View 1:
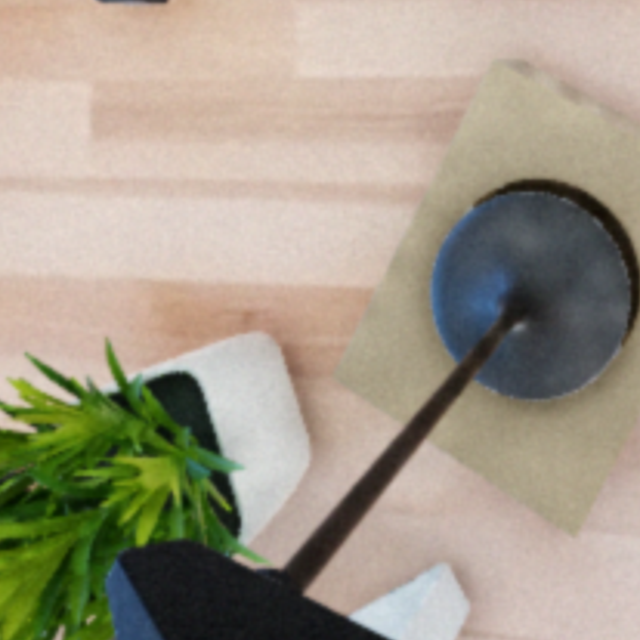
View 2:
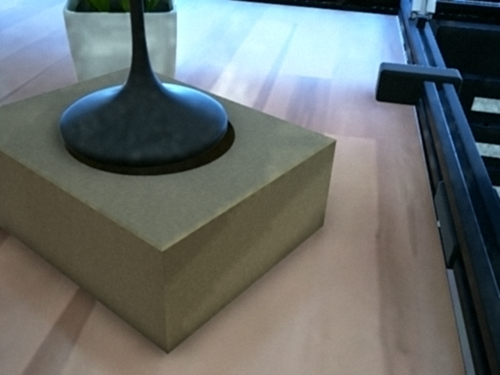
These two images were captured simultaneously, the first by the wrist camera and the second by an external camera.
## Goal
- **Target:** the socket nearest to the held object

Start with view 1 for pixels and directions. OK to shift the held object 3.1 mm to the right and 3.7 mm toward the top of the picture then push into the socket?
Yes. It's already straight, so go ahead.
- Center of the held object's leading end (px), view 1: (530, 292)
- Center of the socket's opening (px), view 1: (539, 281)
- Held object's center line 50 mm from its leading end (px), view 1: (495, 335)
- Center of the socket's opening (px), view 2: (151, 132)
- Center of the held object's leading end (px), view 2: (145, 126)
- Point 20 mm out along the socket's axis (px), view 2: (148, 87)
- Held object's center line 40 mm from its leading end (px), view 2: (138, 32)
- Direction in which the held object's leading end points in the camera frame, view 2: [-0.04, 0.83, 0.55]
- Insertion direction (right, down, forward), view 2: [-0.05, 0.84, 0.54]
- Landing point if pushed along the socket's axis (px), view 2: (146, 128)
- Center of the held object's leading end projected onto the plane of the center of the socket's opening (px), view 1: (530, 292)
